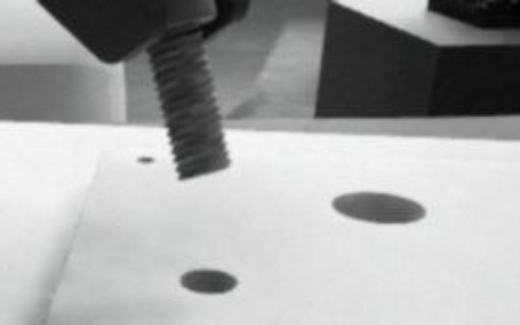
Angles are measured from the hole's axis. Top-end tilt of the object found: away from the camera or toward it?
The top end is tilted 14° away from the camera.

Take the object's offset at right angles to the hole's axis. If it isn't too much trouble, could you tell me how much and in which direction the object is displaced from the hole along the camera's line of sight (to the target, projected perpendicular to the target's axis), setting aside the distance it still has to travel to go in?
1.5 mm toward the camera

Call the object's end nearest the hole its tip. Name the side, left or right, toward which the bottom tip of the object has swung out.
right

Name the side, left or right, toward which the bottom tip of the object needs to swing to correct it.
left

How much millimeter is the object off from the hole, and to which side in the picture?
1.5 mm to the left

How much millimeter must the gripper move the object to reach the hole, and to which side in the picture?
1.5 mm to the right

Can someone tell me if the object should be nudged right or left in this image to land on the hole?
It should be nudged right.
